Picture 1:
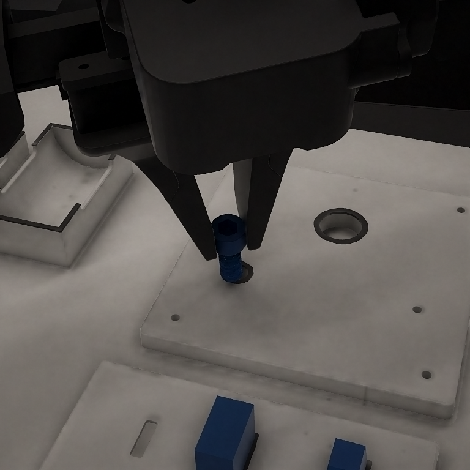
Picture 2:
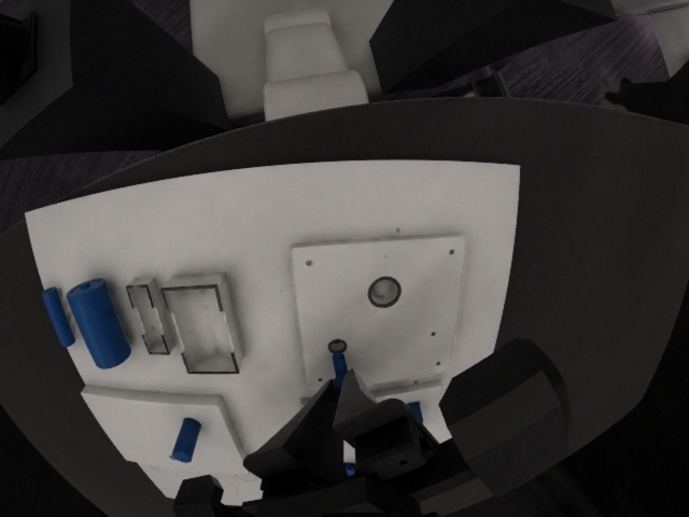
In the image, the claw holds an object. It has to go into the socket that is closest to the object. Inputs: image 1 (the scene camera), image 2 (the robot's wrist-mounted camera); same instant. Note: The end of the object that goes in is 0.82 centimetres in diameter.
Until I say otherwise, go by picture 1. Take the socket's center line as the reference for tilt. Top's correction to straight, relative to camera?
12° away from the camera.
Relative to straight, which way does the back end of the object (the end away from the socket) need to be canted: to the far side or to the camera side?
Far side
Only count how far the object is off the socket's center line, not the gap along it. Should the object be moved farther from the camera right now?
Yes
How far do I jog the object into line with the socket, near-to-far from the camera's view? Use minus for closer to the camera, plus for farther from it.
+5.0 mm
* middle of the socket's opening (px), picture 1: [236, 271]
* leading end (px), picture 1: [231, 274]
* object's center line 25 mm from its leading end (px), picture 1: [228, 234]
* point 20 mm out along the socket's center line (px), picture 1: [235, 232]
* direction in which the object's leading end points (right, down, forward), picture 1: [0.05, 0.60, 0.80]
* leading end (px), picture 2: [338, 356]
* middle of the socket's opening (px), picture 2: [337, 346]
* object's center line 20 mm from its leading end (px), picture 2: [343, 379]
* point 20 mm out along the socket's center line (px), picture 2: [340, 365]
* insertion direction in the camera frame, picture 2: [-0.12, -0.32, 0.94]
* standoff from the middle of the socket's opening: 3.7 mm
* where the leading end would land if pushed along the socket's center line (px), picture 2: [337, 353]
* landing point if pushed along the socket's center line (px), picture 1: [232, 281]
